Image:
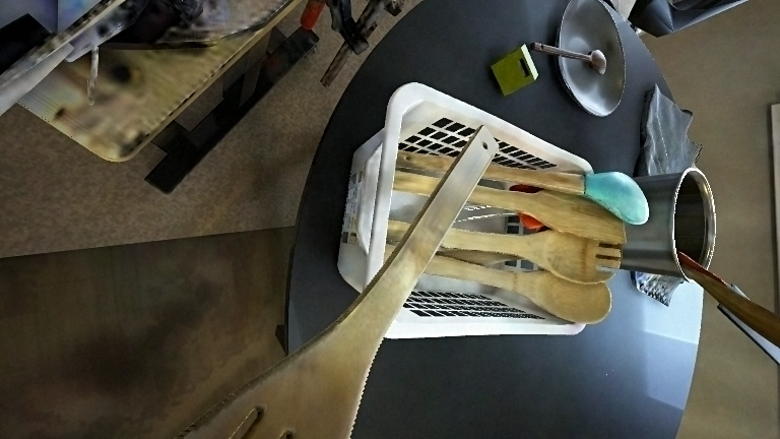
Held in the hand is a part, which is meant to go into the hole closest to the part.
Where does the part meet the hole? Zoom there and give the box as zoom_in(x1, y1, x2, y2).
zoom_in(370, 0, 590, 220)
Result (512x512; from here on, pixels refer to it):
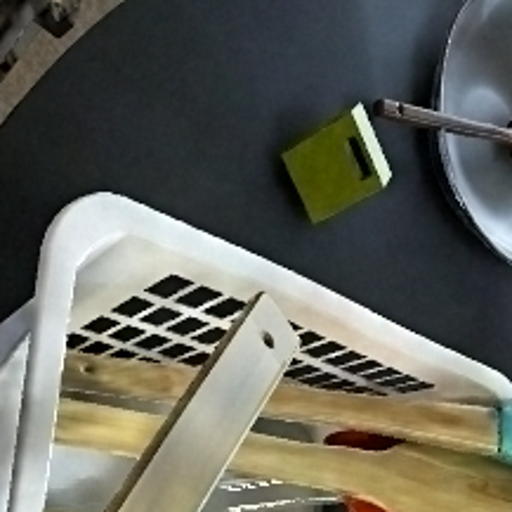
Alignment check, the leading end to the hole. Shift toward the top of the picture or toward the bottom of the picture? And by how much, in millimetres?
6.0 mm up
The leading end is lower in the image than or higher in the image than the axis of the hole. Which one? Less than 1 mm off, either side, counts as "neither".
Lower
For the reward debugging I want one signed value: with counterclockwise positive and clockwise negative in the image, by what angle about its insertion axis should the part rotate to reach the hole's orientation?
-8°
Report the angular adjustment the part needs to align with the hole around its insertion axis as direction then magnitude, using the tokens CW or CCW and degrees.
CW 8
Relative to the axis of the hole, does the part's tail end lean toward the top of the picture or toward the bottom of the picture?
Down
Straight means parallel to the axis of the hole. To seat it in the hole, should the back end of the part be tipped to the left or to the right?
right
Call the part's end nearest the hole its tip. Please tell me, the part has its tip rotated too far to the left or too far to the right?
Too far to the right.
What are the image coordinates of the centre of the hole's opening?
(357, 158)
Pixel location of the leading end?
(277, 319)
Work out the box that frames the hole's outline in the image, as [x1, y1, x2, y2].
[342, 134, 372, 182]
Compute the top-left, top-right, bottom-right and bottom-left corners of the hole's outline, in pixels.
(342, 141), (354, 134), (372, 175), (360, 182)
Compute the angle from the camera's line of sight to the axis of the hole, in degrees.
13
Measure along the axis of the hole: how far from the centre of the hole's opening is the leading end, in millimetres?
Unclear when looking along the axis: probably 193 to 243 mm. A look from the side would settle it.
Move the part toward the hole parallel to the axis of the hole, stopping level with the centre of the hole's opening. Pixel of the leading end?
(371, 172)
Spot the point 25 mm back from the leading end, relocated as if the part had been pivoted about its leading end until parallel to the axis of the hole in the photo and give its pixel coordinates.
(259, 348)
